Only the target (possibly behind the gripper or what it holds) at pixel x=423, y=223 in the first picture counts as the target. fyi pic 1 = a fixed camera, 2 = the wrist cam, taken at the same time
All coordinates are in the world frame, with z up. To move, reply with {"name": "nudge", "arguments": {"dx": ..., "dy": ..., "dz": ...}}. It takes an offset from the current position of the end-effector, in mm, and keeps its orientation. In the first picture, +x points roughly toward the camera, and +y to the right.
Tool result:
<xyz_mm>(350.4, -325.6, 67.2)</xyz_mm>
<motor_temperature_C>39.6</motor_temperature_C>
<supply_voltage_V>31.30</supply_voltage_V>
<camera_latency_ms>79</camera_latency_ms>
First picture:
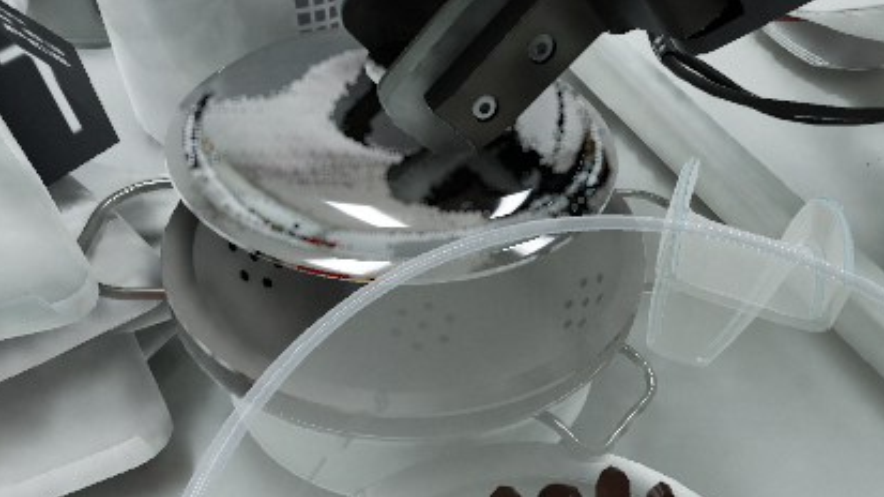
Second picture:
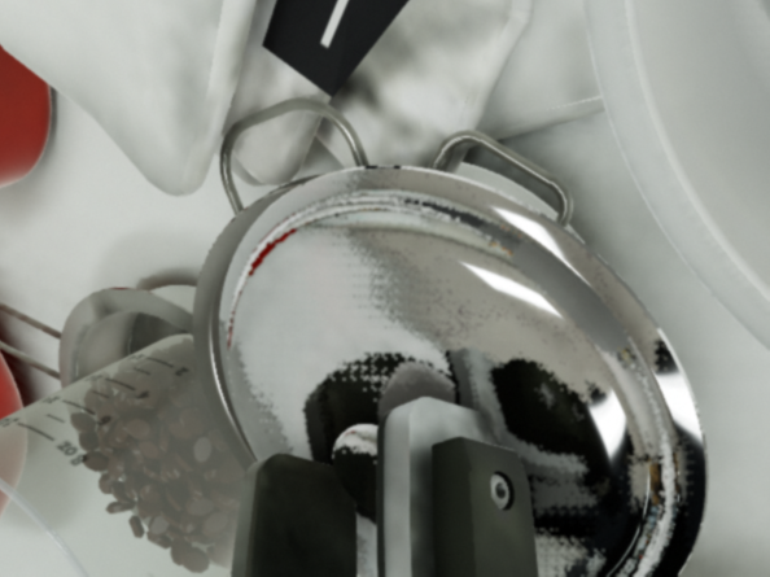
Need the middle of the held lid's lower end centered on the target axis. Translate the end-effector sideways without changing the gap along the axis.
{"name": "nudge", "arguments": {"dx": 19.6, "dy": 3.1, "dz": 0.0}}
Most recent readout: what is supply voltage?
31.30 V
